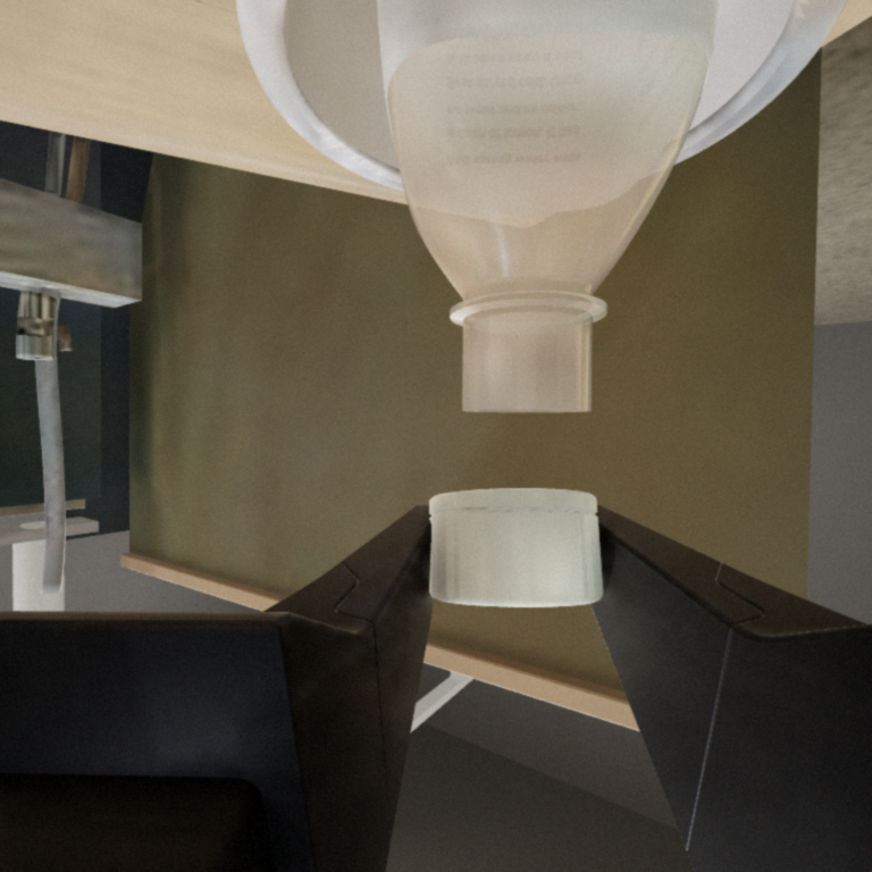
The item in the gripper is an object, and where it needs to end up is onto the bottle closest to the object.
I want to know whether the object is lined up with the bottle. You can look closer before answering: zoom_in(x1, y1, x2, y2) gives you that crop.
zoom_in(370, 320, 690, 640)
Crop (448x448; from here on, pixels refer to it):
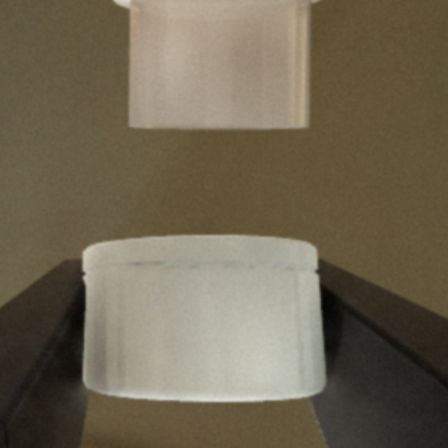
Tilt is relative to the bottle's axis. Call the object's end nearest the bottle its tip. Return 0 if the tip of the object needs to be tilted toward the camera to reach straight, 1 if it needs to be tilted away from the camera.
0
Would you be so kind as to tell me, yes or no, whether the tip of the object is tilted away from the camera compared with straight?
Yes
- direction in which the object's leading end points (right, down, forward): [0.00, -0.97, 0.23]
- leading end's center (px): (196,249)
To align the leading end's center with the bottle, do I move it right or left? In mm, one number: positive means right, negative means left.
2.6
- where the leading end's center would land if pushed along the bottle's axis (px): (198,127)
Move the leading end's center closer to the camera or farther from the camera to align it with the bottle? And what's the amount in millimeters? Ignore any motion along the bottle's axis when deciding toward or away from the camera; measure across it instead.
Hard to tell from this view: probably between 12.0 mm closer and 14.0 mm farther. A closer look or another angle would help.
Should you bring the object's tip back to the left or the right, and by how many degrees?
The right, 3°
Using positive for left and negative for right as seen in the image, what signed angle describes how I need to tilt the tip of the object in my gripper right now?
-3°
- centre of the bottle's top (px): (217,127)
